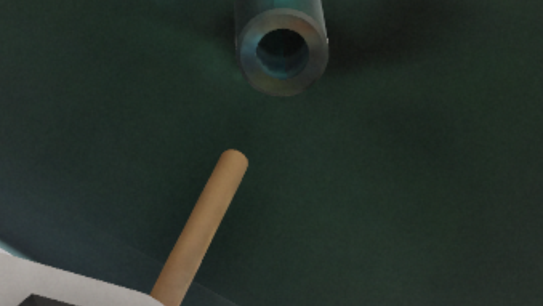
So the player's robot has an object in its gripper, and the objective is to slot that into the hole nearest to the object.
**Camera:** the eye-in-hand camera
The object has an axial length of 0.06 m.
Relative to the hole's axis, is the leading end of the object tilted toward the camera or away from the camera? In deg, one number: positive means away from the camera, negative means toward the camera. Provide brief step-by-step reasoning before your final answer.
Leading end at x=234, y=159
10 mm back along its center line: x=200, y=229
If it were straight, that would be at x=235, y=205
The difference has a component of 25.6 px away from the camera
At about 11.3 px/mm, that's 25.6 / 11.3 = 2.3 mm
Its tail end leans asin(2.3 / 10) = 13° that way, so its leading end points toward the camera
Answer: -13
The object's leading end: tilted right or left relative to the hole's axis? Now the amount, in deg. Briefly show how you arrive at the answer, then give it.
Leading end at x=234, y=159
10 mm back along its center line: x=200, y=229
If it were straight, that would be at x=235, y=205
The difference has a component of 37.6 px left
At about 12.27 px/mm, that's 37.6 / 12.27 = 3.1 mm
Its tail end leans asin(3.1 / 10) = 18° that way, so its leading end points right
Answer: Right, 18°
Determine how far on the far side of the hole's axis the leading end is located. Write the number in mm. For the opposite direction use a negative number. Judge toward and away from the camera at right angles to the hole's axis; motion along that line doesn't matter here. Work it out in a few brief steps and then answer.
Leading end at x=234, y=159, hole at x=282, y=54
Gap along the axis ≈ 1.6 mm
Pushed straight in, it lands at x=234, y=153
Its miss has a component of 96.2 px away from the camera
Scale that way ≈ 10.93 px/mm
Offset = 96.2 / 10.93 = 8.8 mm
Answer: 8.8
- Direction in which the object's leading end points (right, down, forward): [0.27, -0.54, 0.79]
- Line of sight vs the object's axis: 39°
